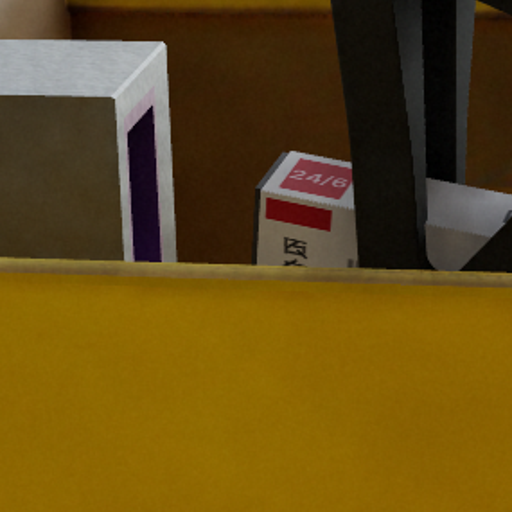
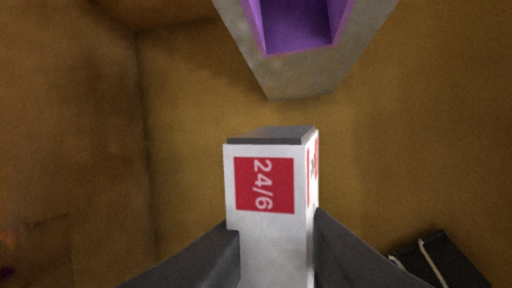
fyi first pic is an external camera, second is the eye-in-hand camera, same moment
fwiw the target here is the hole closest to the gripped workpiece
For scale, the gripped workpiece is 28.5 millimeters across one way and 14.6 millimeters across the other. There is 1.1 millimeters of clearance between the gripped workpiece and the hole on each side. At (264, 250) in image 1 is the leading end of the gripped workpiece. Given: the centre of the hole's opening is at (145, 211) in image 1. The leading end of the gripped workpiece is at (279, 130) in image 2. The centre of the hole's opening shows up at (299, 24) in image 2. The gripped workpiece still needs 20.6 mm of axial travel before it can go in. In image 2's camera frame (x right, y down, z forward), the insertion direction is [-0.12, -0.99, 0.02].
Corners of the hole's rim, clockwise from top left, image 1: (153, 103), (162, 287), (137, 321), (126, 133)
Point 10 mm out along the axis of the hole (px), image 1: (207, 213)
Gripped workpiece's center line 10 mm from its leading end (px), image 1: (326, 263)
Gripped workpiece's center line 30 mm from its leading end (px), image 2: (282, 260)
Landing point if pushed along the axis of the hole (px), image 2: (267, 36)
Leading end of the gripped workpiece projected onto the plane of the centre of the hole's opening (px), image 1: (135, 246)
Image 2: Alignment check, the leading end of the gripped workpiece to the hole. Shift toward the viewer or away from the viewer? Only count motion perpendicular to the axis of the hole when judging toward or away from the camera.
Toward
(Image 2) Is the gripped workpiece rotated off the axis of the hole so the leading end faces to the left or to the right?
Right
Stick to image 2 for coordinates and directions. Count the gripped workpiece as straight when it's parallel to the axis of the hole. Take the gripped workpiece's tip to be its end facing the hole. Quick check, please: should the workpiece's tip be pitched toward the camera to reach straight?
No
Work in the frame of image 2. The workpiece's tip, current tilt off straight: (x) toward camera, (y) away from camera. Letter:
x
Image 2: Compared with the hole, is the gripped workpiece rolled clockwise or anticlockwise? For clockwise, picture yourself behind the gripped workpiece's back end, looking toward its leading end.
Anticlockwise
